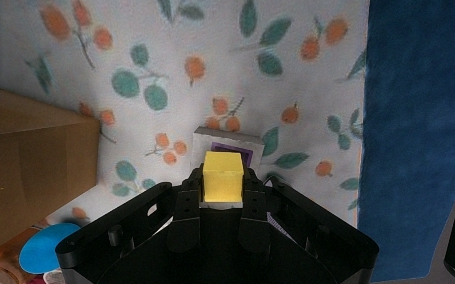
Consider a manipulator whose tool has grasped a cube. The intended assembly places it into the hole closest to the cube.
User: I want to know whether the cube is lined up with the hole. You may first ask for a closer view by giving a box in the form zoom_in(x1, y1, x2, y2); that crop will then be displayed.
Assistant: zoom_in(170, 100, 270, 200)
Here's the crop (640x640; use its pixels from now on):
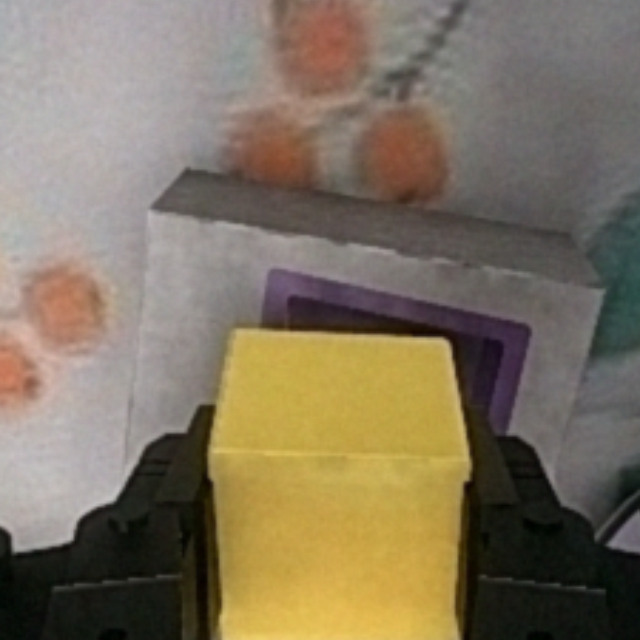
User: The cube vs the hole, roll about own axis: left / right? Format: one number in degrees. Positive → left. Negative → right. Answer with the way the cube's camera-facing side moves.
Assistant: +10.1
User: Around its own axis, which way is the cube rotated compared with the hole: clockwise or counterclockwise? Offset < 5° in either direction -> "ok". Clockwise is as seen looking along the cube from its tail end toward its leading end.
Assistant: counterclockwise
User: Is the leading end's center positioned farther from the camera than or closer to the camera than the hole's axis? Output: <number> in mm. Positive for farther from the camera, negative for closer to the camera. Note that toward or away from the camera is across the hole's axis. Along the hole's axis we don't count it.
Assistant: -4.9
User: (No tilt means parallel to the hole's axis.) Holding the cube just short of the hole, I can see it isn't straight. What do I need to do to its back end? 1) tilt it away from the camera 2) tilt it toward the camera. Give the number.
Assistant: 2
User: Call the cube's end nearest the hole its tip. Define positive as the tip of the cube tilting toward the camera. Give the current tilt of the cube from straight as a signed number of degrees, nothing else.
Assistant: 6.1
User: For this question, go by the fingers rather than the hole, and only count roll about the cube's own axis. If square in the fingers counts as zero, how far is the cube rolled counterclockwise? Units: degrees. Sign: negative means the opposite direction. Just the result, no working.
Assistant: +1.0
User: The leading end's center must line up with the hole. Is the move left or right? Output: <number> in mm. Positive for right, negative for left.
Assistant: +6.5
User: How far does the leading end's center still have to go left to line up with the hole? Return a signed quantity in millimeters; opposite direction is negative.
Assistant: -6.5
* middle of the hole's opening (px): (378, 416)
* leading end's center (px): (342, 423)
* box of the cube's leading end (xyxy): [230, 325, 450, 512]
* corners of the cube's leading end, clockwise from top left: (230, 326), (450, 325), (444, 510), (244, 512)
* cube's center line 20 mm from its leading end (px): (340, 496)
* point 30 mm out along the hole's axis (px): (379, 504)
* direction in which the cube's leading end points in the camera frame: [-0.01, -0.42, 0.91]
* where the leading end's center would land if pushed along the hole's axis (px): (345, 391)
